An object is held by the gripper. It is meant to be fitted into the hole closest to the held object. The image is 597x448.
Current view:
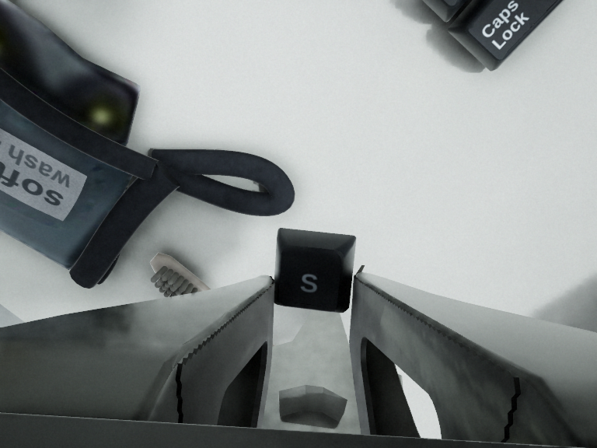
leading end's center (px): [309, 310]
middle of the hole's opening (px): [311, 404]
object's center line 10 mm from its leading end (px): [312, 269]
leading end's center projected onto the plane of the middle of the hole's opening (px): [308, 410]
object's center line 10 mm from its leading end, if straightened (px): [309, 274]
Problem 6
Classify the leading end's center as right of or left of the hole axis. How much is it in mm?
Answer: 0.8 mm left
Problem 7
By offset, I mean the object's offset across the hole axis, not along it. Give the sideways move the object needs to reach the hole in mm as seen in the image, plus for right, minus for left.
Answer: +0.8 mm
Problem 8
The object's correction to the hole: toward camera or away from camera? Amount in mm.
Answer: Away from camera, 1.9 mm.
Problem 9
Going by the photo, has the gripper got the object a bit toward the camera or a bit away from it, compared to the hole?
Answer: A bit toward the camera, 1.9 mm.
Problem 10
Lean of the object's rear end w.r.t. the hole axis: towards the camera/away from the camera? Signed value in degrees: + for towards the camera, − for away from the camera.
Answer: -14.7
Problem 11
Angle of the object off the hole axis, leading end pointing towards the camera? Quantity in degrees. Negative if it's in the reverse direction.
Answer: 14.7
